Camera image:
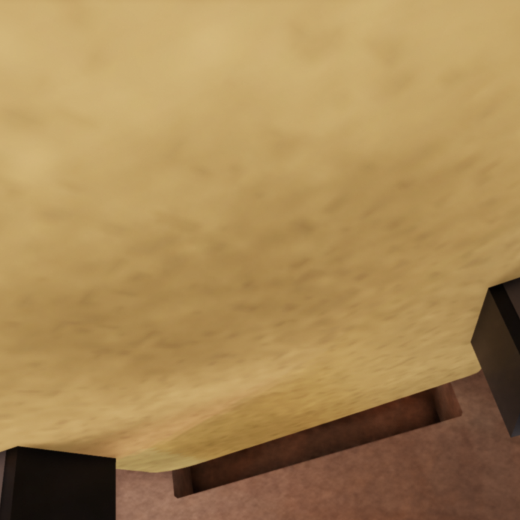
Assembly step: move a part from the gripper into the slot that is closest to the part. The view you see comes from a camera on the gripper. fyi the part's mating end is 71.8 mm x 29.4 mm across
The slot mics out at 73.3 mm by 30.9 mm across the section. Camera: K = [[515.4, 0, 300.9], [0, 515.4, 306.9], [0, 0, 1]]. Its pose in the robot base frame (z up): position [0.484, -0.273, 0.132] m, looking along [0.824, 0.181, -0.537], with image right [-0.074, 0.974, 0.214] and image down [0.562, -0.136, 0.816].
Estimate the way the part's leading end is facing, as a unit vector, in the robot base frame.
[0.93, 0.32, -0.18]
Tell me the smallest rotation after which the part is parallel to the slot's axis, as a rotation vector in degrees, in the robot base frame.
[1, -10, -11]
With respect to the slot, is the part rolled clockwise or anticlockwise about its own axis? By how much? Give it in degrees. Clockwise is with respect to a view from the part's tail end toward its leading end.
Clockwise, 1 degree
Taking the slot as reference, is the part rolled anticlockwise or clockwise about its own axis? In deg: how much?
Clockwise, 1 degree
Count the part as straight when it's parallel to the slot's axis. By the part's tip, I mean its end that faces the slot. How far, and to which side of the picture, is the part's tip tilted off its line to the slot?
10° to the right
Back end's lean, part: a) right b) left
b
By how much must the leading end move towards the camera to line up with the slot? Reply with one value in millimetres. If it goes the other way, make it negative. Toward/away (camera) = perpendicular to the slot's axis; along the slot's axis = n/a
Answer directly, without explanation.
0.1
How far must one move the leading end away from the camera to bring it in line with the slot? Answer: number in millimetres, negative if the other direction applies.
-0.1
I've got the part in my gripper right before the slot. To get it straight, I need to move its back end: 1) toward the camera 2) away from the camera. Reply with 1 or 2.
2
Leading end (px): (304, 360)
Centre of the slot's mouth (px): (308, 397)
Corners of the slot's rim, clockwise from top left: (159, 381), (421, 311), (469, 413), (174, 499)
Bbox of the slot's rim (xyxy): [159, 311, 469, 499]
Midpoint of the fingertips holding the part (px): (246, 258)
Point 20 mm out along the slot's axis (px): (304, 361)
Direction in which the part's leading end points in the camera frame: [0.20, 0.34, 0.92]
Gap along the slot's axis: 20.6 mm
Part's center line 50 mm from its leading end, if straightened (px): (283, 197)
